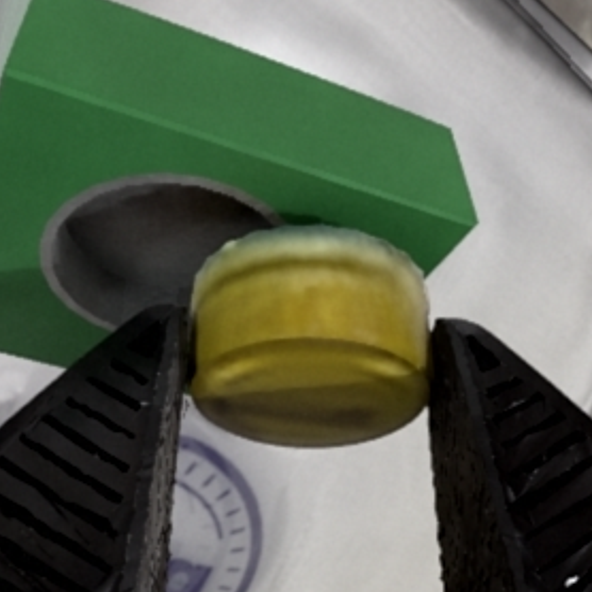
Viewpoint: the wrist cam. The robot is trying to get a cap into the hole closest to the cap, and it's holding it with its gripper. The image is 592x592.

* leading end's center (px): (310, 300)
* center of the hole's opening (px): (169, 269)
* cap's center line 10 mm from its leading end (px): (310, 373)
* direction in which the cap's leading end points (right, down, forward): [-0.05, -0.74, 0.67]
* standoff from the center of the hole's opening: 3.3 mm
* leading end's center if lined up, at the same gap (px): (168, 290)
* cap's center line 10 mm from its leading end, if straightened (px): (317, 371)
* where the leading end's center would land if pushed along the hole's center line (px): (308, 279)
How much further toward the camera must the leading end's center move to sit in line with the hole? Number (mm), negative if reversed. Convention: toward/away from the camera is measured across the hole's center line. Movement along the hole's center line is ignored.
2.4
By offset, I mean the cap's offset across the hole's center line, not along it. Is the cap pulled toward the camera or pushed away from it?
pushed
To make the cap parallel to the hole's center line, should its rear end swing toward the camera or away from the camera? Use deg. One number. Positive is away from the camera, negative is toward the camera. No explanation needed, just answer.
-1.8
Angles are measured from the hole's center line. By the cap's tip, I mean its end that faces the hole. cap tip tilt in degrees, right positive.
4.7
